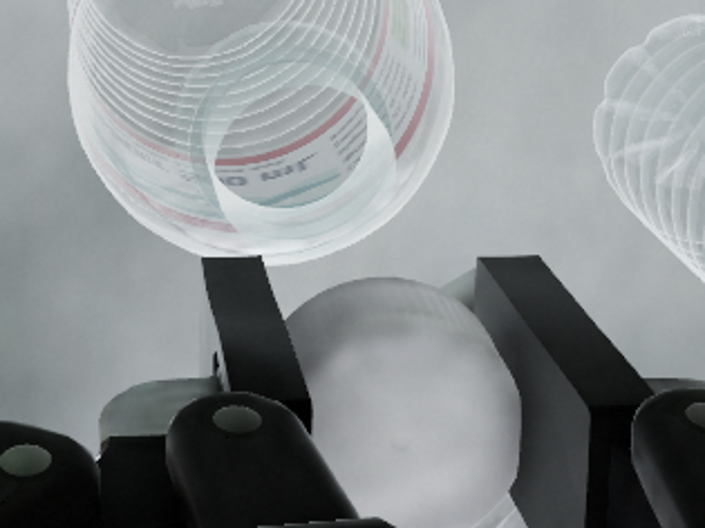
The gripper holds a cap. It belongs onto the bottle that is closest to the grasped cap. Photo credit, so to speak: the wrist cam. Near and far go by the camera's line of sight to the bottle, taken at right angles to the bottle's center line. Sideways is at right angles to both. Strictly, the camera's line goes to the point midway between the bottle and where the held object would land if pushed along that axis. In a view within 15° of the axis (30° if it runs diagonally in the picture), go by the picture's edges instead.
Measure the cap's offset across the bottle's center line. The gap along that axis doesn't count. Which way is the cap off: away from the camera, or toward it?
away

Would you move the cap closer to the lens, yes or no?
Yes
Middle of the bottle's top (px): (292, 145)
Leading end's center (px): (378, 391)
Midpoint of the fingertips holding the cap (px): (364, 329)
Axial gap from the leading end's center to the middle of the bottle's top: 40.8 mm
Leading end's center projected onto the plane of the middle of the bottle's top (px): (314, 247)
